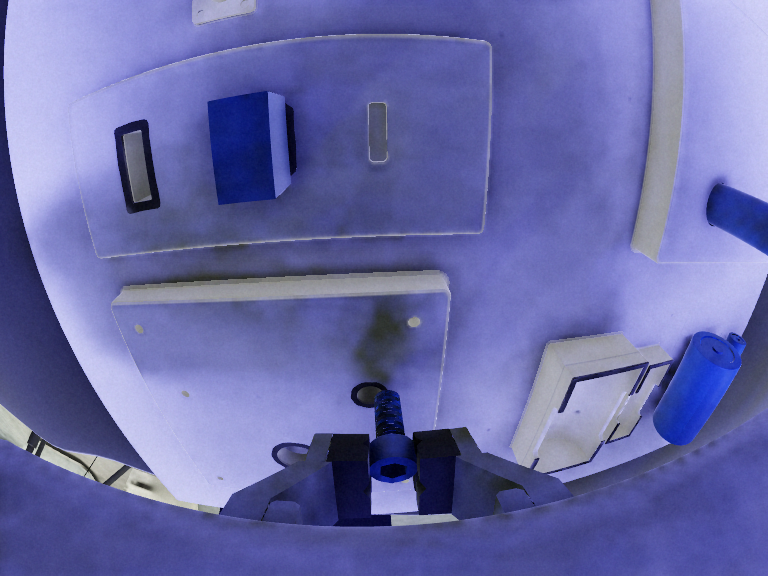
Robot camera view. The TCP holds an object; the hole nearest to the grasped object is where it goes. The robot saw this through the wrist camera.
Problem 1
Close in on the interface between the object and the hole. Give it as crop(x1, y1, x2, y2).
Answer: crop(300, 350, 450, 500)
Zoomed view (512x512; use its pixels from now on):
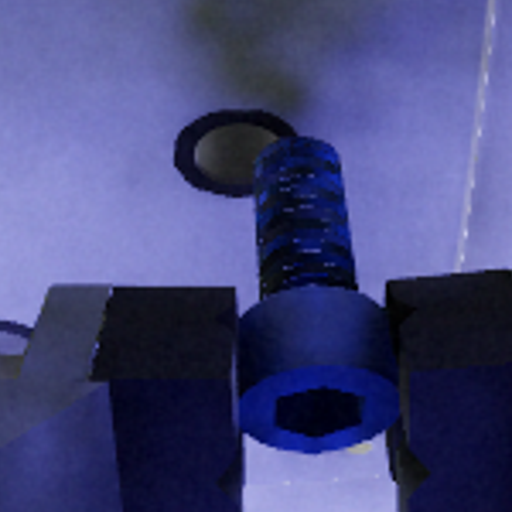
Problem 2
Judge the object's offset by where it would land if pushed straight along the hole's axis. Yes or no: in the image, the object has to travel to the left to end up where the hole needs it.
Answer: Yes
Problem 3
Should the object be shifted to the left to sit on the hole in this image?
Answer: Yes
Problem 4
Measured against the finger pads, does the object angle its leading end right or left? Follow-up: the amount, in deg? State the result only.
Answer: 1° left
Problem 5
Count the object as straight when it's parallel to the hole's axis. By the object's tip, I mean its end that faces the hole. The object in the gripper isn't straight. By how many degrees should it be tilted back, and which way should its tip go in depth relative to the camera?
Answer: 2°, tip toward the camera
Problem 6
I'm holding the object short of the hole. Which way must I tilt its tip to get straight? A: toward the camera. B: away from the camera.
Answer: A
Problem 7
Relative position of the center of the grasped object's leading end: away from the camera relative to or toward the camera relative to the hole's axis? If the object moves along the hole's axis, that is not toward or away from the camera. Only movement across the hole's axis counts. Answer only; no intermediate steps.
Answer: Toward
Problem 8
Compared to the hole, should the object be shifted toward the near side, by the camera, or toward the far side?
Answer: Toward the far side, 3.4 mm.
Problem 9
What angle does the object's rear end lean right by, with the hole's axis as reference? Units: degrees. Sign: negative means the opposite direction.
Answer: -1
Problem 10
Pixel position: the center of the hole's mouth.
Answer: (239, 155)
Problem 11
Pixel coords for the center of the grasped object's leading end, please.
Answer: (296, 163)
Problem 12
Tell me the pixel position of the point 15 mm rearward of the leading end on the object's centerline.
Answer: (306, 286)
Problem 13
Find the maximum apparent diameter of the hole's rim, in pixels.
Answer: 90
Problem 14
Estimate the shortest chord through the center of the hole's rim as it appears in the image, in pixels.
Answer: 61
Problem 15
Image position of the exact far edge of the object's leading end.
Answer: (297, 194)
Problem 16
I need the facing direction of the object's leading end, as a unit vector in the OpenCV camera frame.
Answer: [-0.05, -0.43, 0.90]
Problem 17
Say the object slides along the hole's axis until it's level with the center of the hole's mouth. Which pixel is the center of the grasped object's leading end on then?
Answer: (292, 127)
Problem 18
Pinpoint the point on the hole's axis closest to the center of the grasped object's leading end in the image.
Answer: (240, 191)
